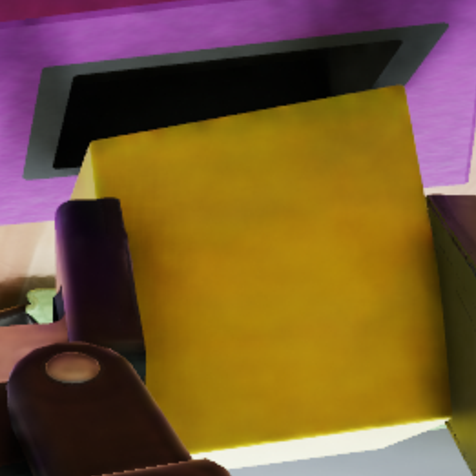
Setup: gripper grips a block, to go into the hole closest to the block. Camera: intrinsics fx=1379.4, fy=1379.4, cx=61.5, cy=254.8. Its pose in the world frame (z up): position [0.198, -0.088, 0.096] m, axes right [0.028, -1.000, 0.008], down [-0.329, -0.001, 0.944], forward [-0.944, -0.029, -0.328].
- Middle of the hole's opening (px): x=210, y=110
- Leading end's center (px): x=219, y=151
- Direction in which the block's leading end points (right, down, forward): [-0.11, -0.96, 0.25]
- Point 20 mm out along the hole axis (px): x=217, y=254
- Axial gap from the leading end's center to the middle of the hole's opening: 4.2 mm
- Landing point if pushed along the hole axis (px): x=218, y=122
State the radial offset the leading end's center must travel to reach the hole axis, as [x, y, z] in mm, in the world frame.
[3.5, 1.4, 0.0]
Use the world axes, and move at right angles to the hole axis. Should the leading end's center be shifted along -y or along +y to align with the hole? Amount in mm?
1.4 mm +y
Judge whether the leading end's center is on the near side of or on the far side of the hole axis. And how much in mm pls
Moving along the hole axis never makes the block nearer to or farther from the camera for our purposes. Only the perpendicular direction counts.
3.6 mm to the far side
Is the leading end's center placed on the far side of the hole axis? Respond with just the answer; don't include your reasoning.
Yes
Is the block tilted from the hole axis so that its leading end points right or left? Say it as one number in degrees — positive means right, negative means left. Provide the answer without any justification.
-5
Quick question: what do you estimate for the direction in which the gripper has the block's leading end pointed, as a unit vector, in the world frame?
[0.08, 0.11, -0.99]
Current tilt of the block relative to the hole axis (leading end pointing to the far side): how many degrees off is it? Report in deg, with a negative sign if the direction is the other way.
-5
